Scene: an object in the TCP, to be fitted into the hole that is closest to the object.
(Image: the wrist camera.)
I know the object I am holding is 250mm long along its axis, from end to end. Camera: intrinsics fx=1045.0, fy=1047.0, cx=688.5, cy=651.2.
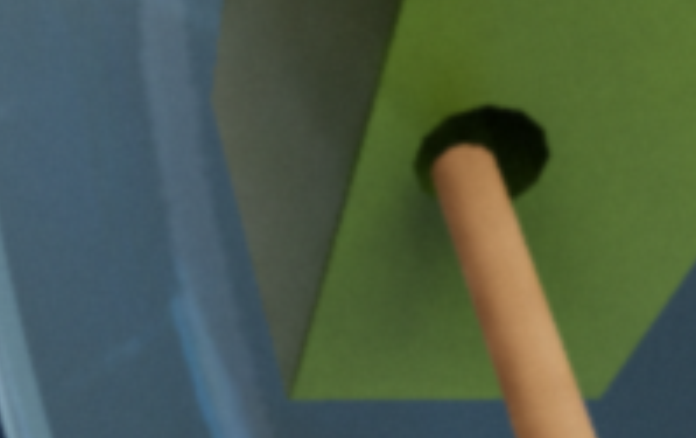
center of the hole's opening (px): (482, 161)
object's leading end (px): (461, 161)
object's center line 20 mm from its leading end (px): (536, 381)
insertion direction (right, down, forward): [-0.31, -0.92, 0.25]
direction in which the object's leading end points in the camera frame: [-0.33, -0.92, 0.22]
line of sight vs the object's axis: 50°
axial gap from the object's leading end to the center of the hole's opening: 2 mm
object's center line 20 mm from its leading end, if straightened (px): (530, 378)
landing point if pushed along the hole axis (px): (454, 142)

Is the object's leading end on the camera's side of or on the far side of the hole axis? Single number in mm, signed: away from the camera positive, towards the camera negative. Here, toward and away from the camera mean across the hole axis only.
-3

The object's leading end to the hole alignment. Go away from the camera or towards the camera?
away

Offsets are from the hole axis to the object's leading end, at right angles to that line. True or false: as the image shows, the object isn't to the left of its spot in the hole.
False

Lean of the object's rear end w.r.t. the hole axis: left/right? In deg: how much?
right, 1°

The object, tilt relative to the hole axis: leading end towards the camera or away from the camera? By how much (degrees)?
towards, 2°

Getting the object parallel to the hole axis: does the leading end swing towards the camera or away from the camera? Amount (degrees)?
away, 2°
